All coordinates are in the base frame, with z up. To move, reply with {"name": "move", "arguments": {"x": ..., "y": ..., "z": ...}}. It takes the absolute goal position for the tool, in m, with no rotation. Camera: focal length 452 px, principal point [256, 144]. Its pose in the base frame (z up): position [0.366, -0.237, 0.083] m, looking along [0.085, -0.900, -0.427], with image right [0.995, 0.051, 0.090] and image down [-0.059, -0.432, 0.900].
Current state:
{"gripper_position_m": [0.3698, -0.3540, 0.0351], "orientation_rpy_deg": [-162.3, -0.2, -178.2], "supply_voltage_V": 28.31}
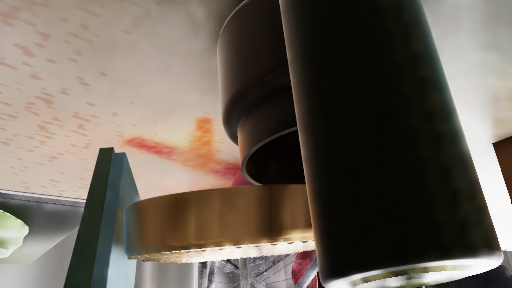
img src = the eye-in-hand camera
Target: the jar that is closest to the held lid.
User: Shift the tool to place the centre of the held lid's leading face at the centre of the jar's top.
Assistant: {"name": "move", "arguments": {"x": 0.3949, "y": -0.3471, "z": 0.0283}}
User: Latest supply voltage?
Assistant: 28.31 V
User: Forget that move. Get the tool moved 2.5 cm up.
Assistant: {"name": "move", "arguments": {"x": 0.3698, "y": -0.3540, "z": 0.0601}}
